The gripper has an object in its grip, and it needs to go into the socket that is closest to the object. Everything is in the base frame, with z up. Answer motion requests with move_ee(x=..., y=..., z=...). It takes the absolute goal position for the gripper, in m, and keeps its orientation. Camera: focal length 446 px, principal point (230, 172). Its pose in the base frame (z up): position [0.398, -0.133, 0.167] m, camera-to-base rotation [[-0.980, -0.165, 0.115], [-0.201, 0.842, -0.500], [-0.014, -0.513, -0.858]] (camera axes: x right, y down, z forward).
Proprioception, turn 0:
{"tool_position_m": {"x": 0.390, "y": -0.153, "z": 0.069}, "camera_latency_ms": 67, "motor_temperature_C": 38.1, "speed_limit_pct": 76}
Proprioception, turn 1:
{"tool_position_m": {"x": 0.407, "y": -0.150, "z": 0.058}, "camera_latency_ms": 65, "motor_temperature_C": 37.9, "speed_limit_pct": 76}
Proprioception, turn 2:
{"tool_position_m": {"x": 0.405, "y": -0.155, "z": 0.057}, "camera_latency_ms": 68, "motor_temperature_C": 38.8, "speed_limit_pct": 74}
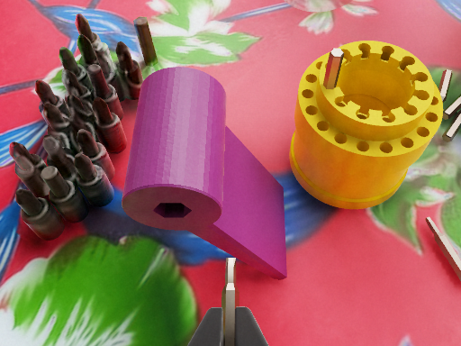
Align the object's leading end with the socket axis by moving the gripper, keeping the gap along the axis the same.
move_ee(x=0.421, y=-0.152, z=0.064)
